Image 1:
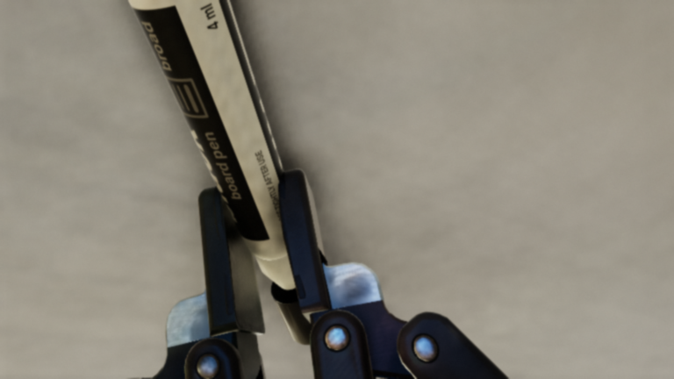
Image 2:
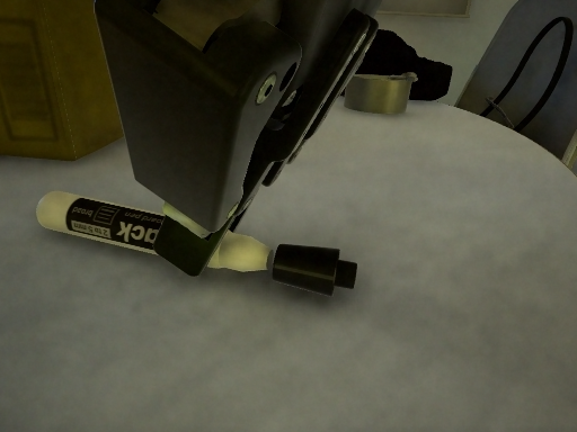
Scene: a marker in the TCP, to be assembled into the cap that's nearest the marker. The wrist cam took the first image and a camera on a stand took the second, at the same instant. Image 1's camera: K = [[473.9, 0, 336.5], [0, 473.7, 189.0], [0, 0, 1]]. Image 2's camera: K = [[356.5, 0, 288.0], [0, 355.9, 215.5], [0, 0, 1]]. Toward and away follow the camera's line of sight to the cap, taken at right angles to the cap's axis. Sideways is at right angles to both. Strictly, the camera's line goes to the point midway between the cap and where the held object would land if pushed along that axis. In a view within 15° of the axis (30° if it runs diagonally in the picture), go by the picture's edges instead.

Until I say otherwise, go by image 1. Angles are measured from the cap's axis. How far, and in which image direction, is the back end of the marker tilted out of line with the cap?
5° to the right
